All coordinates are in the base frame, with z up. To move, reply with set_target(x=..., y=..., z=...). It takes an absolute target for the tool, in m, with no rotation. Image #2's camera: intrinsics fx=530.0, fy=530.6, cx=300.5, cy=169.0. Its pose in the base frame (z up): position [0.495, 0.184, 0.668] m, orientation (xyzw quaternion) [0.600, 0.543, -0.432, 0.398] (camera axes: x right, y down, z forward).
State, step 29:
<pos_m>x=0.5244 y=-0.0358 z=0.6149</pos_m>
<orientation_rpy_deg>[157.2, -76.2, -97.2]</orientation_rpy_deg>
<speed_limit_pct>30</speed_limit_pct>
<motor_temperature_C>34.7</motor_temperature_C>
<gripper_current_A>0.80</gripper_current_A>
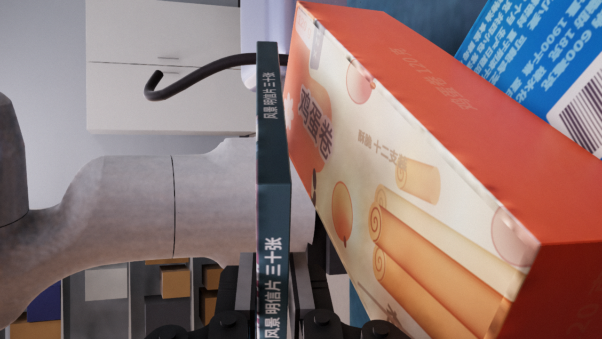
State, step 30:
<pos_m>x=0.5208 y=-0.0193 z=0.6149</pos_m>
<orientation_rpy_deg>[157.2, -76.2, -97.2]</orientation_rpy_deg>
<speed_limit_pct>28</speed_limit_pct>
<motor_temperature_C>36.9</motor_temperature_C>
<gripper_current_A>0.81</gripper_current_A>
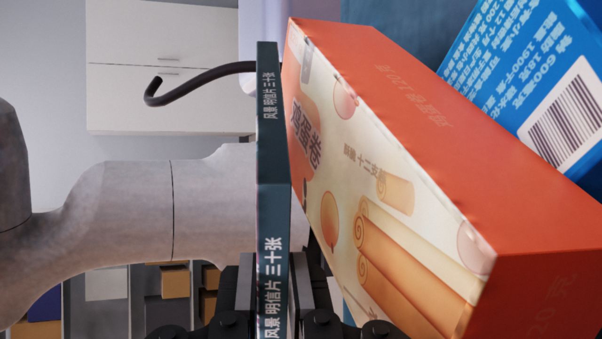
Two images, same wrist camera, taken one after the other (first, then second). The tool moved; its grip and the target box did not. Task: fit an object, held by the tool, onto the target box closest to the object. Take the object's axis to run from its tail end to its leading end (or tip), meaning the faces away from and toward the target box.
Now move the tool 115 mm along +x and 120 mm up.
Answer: set_target(x=0.6358, y=-0.0193, z=0.7349)

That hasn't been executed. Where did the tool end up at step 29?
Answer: x=0.5244 y=-0.0358 z=0.6149
